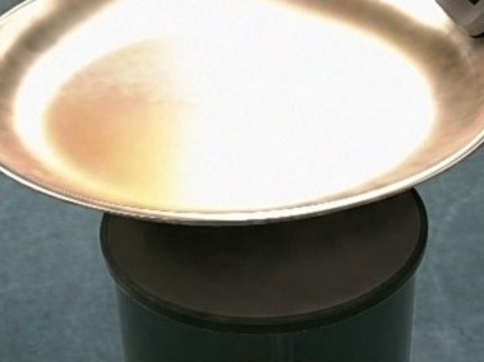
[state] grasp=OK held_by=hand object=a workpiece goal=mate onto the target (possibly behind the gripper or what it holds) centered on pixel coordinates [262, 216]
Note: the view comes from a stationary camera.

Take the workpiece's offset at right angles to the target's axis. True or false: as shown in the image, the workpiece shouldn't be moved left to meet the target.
True

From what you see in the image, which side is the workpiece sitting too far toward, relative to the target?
The left

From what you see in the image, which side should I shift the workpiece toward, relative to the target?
The right

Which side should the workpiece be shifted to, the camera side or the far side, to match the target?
The camera side, 19 mm.

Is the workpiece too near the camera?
No
